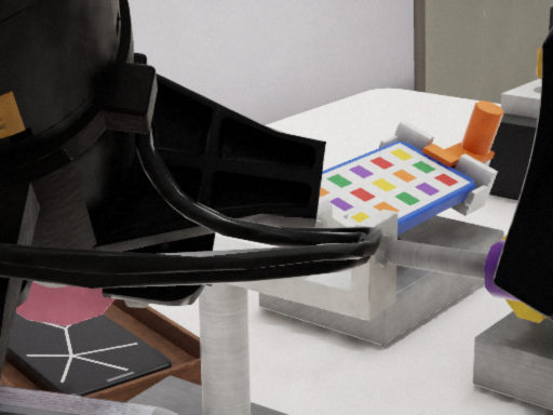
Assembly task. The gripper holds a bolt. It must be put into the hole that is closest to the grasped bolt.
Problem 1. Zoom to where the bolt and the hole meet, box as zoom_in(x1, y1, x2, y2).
zoom_in(350, 170, 490, 310)
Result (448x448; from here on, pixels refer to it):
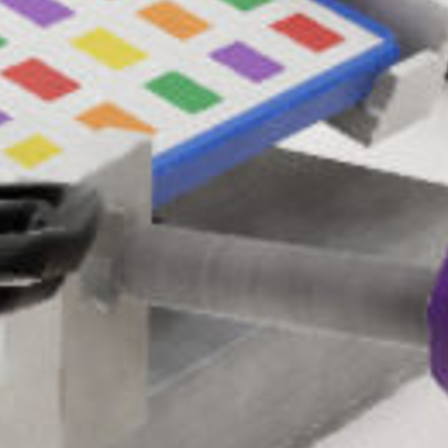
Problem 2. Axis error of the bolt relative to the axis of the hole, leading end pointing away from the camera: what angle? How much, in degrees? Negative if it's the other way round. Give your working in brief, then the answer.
Leading end at (124, 259)
30 mm back along its center line: (390, 301)
If it were straight, that would be at (398, 320)
The difference has a component of 10.4 px towards the camera
At about 4.06 px/mm, that's 10.4 / 4.06 = 2.6 mm
Its back end leans asin(2.6 / 30) = 5° that way, so its leading end points away from the camera
=> 5
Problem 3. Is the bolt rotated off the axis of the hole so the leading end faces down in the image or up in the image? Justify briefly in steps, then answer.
Leading end at (124, 259)
30 mm back along its center line: (390, 301)
If it were straight, that would be at (398, 320)
The difference has a component of 16.7 px up in the image
At about 10.48 px/mm, that's 16.7 / 10.48 = 1.6 mm
Its back end leans asin(1.6 / 30) = 3° that way, so its leading end points down in the image
=> Down
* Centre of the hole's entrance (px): (108, 253)
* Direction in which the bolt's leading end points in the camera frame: [-0.78, -0.11, 0.61]
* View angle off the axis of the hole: 63 degrees
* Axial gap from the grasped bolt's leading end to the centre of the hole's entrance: 1.9 mm
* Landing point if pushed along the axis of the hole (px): (107, 256)
